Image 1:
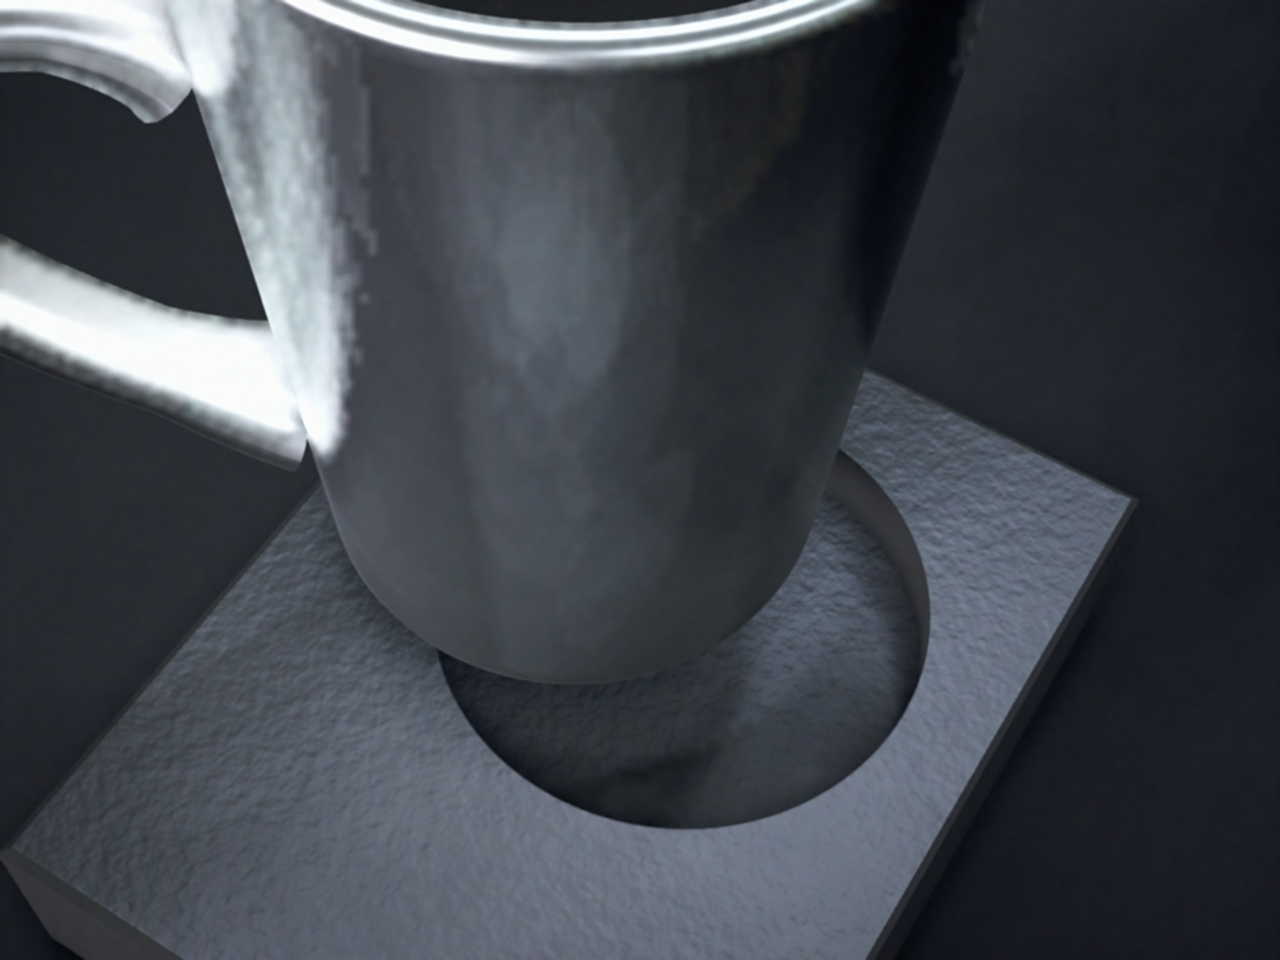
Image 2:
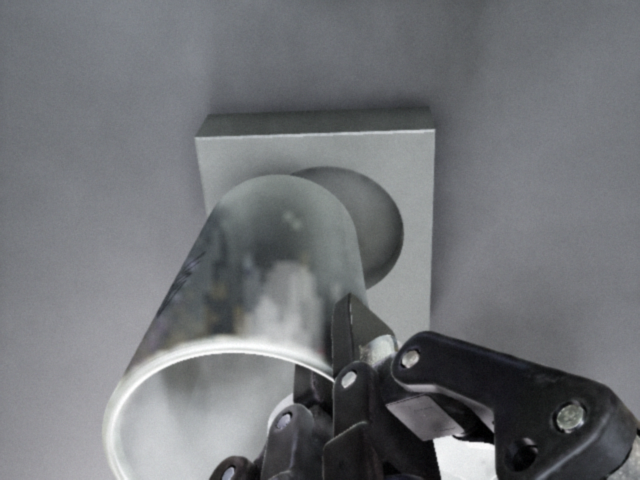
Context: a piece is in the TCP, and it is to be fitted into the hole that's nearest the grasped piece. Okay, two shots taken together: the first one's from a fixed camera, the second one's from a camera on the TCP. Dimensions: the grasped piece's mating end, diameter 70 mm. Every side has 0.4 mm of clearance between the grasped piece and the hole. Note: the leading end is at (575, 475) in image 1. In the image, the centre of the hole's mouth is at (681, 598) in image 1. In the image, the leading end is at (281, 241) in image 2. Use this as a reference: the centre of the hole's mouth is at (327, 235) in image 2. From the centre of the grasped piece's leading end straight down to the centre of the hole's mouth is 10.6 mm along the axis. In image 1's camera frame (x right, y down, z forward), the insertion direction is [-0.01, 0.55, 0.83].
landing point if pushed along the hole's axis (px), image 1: (576, 515)

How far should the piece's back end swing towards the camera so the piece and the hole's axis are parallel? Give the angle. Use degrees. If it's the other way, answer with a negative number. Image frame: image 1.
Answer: -1

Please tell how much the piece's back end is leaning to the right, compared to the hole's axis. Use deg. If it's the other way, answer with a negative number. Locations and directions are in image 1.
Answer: 1
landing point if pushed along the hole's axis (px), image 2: (284, 229)
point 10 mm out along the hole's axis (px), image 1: (683, 561)
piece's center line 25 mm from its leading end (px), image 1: (575, 371)

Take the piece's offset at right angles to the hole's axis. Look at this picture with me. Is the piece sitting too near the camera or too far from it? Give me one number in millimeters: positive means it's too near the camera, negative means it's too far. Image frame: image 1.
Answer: -14 mm

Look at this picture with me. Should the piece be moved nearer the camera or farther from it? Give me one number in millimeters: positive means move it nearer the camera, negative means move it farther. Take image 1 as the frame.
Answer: +14 mm
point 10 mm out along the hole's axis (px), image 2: (326, 246)
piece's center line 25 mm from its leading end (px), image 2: (276, 271)
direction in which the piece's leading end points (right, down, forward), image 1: [-0.03, 0.54, 0.84]

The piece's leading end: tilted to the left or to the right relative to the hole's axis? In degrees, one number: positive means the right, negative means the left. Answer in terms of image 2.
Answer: -1

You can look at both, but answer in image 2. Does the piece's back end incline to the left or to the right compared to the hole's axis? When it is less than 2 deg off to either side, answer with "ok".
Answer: ok

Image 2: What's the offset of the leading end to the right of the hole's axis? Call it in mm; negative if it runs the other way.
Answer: -21

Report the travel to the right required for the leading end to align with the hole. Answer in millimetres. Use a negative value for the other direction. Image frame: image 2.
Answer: 21
